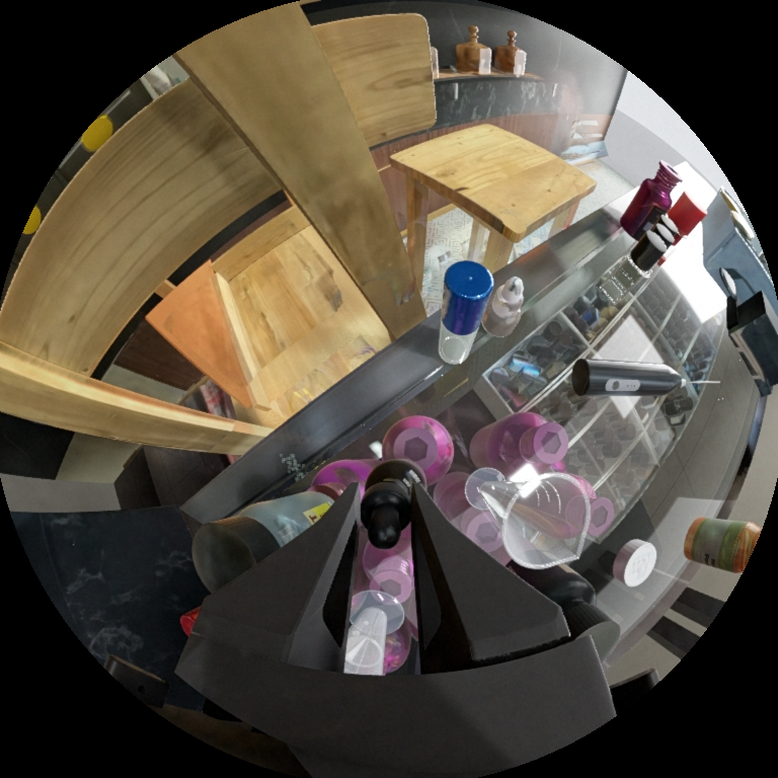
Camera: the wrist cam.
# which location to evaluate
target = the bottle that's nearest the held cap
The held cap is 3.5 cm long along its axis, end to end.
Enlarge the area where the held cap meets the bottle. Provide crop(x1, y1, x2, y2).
crop(350, 460, 460, 570)
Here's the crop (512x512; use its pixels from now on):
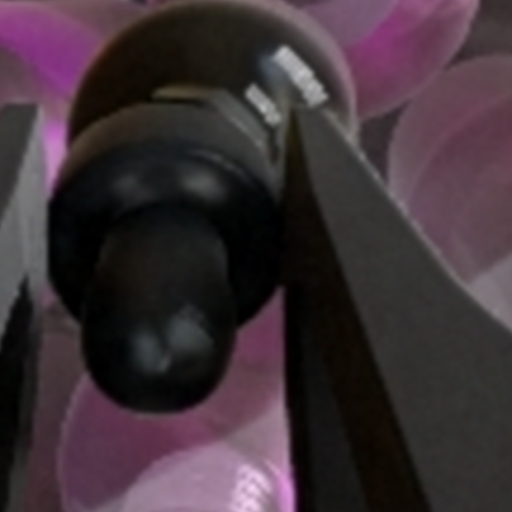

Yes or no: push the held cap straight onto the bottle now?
No. Swing the held cap's tail end 7° left and 11° up in the image, pivoting on its leading end. Shift the held cap 2.2 mm up in the image. Then push it straight on.

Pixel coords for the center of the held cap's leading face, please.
(166, 204)

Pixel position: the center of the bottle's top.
(180, 173)

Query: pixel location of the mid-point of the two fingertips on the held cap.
(165, 157)

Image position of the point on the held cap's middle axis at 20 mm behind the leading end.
(160, 291)

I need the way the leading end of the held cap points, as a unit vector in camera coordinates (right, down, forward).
[0.01, 0.04, 1.00]

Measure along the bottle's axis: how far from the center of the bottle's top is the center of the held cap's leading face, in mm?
Unclear from nearly end-on: about 2 to 16 mm. A look from the side would settle it.

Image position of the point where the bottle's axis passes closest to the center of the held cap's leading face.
(171, 182)

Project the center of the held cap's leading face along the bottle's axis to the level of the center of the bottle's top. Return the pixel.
(175, 194)
